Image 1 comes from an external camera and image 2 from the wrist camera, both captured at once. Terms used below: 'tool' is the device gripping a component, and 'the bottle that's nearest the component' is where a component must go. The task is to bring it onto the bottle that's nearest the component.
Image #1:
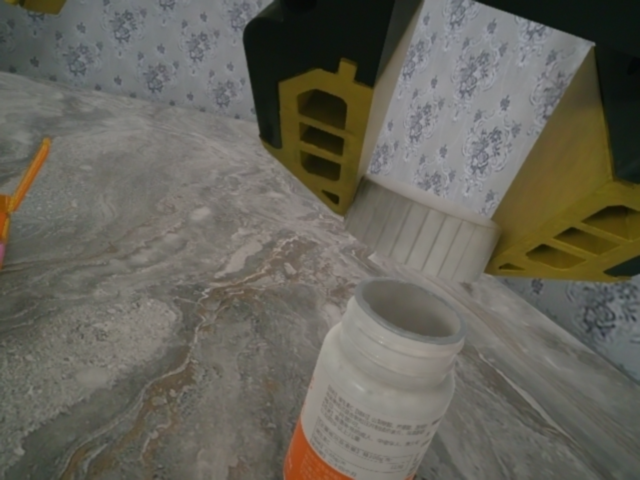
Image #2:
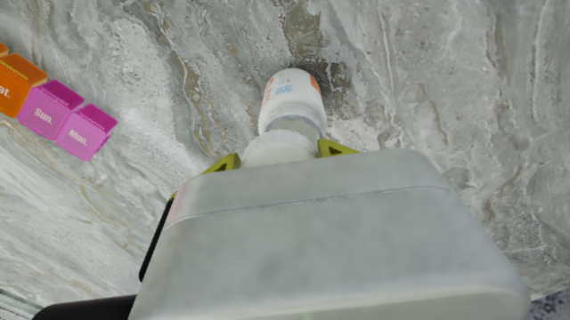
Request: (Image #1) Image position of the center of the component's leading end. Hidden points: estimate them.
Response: (409, 248)
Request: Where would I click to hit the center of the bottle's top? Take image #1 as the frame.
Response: (410, 305)
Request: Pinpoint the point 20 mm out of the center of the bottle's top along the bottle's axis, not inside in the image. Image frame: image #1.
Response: (434, 247)
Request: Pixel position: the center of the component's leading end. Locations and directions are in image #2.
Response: (280, 166)
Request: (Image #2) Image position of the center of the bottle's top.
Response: (292, 143)
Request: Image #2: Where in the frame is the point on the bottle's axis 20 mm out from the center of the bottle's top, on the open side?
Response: (292, 162)
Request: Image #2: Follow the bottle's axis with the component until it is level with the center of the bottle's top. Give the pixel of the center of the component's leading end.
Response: (281, 148)
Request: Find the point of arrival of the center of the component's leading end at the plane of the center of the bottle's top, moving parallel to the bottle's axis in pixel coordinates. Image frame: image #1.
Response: (389, 302)
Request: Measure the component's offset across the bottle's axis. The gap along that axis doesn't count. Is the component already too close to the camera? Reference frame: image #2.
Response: No
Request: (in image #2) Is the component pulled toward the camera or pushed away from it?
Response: pushed
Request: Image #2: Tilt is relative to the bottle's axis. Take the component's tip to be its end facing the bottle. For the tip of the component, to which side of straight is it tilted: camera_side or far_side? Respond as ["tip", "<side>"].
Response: ["tip", "far_side"]
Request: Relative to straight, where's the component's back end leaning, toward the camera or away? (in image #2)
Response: It's leaning toward the camera.
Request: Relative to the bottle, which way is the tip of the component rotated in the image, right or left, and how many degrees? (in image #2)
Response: Left, 2 degrees
